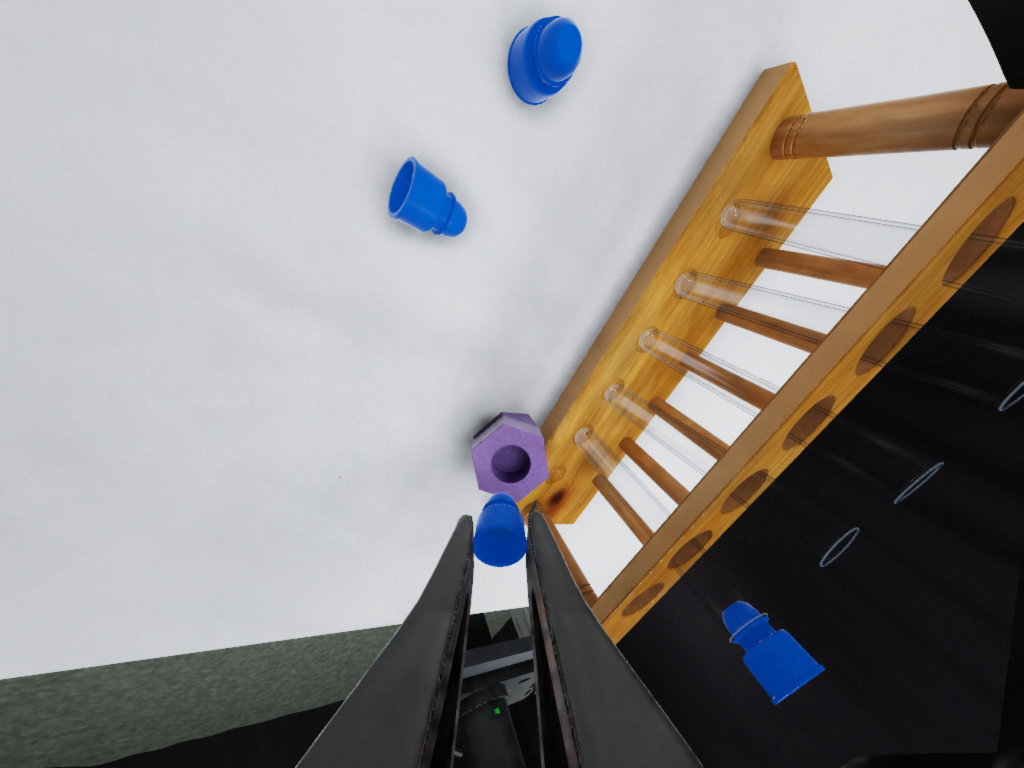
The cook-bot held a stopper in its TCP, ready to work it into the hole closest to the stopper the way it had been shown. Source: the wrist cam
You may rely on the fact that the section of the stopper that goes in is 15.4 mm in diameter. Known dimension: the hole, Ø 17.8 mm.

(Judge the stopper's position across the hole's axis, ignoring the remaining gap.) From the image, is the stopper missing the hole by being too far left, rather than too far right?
Yes
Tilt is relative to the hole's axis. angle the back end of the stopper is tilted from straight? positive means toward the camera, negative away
-12°
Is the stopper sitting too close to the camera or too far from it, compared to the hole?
Too far
